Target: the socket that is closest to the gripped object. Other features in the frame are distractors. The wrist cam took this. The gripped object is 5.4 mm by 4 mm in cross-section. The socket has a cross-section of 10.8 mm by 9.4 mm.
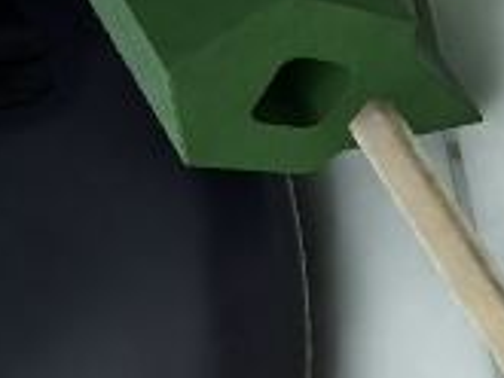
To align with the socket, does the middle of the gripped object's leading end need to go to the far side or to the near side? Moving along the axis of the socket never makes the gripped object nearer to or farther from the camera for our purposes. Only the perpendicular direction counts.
near side
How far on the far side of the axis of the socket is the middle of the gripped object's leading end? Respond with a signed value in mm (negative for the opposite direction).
3.4
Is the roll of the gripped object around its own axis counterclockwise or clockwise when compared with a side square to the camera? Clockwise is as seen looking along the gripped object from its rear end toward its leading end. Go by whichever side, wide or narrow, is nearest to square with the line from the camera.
counterclockwise
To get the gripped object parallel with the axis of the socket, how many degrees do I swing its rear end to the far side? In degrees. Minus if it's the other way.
0
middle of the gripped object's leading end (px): [371, 116]
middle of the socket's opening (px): [303, 93]
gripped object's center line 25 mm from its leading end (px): [474, 277]
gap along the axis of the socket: 4.4 mm
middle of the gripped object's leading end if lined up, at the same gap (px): [320, 121]
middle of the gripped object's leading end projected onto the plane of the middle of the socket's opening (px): [354, 89]
